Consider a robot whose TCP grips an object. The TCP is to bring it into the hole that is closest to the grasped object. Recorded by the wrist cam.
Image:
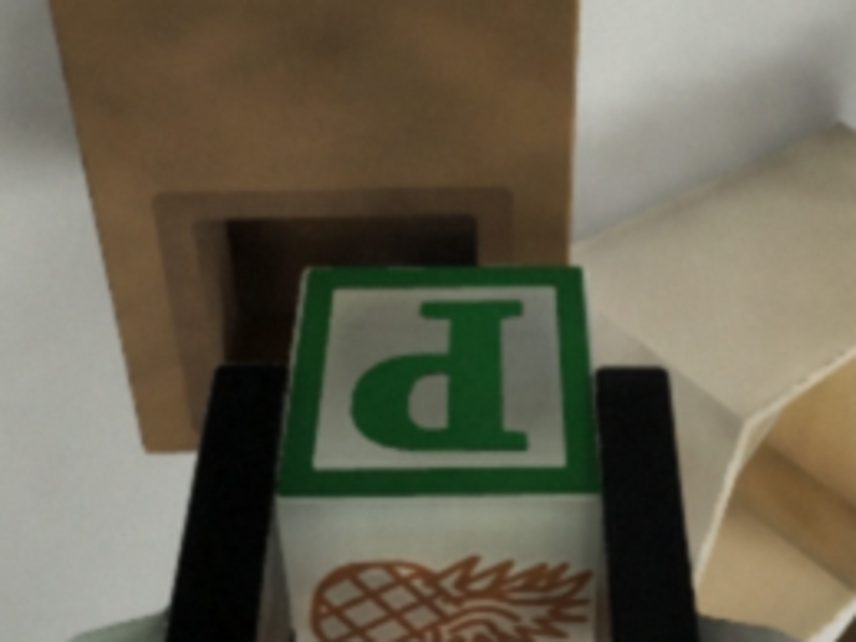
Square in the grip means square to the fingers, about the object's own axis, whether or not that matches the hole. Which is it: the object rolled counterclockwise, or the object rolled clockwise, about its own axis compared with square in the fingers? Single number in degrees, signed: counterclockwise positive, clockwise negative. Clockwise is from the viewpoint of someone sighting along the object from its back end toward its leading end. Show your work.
Across its leading end, its midline runs from (313, 361) to (583, 359)
Square in the fingers, that would run from (312, 361) to (583, 359)
So it's rolled about 0°
=> 0

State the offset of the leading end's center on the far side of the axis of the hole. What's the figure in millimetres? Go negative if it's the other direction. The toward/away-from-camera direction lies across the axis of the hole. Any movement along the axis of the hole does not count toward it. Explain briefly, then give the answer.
Leading end at (448, 360), hole at (343, 319)
Gap along the axis ≈ 16.8 mm
Pushed straight in, it lands at (448, 254)
Its miss has a component of 67.5 px to the near side
Scale that way ≈ 6.02 px/mm
Offset = 67.5 / 6.02 = 11.2 mm
=> -11.2

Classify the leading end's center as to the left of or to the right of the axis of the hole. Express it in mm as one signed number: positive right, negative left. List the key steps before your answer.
Leading end at (448, 360), hole at (343, 319)
Gap along the axis ≈ 16.8 mm
Pushed straight in, it lands at (448, 254)
Its miss has a component of 102.1 px right
Scale that way ≈ 8.29 px/mm
Offset = 102.1 / 8.29 = 12.3 mm
=> 12.3

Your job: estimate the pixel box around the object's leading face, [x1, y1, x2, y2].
[302, 260, 587, 450]

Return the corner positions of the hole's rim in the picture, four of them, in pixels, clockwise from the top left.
(190, 219), (477, 213), (479, 407), (222, 414)

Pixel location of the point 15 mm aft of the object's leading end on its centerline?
(445, 473)

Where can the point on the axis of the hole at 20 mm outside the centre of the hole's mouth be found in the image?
(332, 449)

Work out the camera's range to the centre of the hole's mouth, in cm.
17.8 cm

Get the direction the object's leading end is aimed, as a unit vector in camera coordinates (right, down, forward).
[-0.02, -0.57, 0.82]

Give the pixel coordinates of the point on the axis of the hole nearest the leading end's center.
(334, 426)

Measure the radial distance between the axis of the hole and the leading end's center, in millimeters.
16.7
